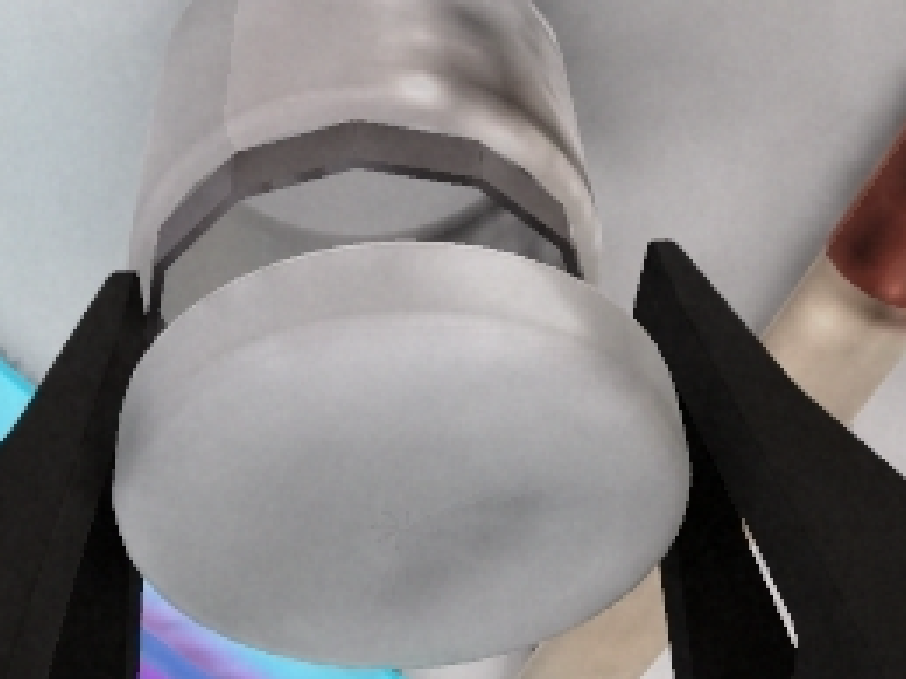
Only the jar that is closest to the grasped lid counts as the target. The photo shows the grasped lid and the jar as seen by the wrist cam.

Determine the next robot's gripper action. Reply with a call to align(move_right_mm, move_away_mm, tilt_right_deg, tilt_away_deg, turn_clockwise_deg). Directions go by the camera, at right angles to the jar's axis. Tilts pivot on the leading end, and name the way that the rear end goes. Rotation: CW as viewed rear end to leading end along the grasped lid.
align(-3.0, 2.4, 0, -1, 0)
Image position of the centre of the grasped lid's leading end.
(399, 448)
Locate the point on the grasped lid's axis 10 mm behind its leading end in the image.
(404, 522)
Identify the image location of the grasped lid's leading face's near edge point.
(393, 240)
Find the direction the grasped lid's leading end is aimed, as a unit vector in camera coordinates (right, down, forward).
[-0.11, -0.71, 0.69]
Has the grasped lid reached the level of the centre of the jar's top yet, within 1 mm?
No
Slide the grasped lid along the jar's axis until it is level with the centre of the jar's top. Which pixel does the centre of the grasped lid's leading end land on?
(393, 325)
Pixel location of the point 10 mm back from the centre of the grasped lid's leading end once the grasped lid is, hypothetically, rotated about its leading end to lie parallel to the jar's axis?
(404, 521)
